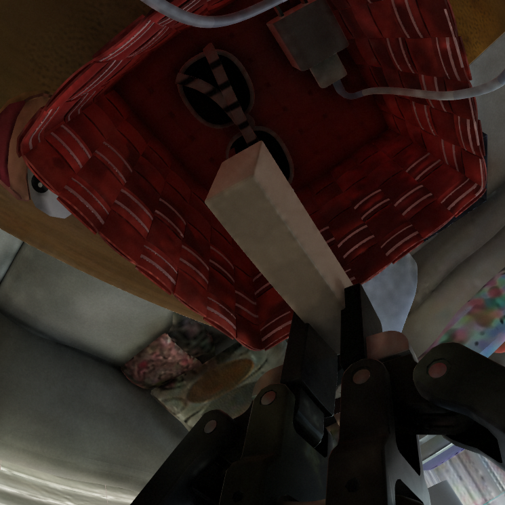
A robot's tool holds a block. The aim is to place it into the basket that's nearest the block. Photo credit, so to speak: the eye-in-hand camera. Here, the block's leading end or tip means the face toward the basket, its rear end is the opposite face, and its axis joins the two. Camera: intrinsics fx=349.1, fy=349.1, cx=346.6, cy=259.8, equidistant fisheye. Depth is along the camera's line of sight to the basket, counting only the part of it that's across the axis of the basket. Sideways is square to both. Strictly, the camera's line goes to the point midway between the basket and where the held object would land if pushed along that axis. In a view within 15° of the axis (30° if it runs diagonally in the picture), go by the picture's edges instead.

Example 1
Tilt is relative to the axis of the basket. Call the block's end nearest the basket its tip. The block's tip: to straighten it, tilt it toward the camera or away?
Toward, by 6°.
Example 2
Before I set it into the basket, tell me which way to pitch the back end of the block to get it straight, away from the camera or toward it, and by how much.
Away from the camera by 6°
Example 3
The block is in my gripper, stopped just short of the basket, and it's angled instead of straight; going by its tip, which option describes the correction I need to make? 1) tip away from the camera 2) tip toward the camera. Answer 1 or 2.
2
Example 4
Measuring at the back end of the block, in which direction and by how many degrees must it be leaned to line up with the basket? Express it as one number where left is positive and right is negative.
-14°
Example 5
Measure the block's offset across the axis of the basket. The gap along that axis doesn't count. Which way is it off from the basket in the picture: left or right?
Left
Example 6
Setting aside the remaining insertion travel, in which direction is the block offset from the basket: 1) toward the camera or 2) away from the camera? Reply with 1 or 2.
2
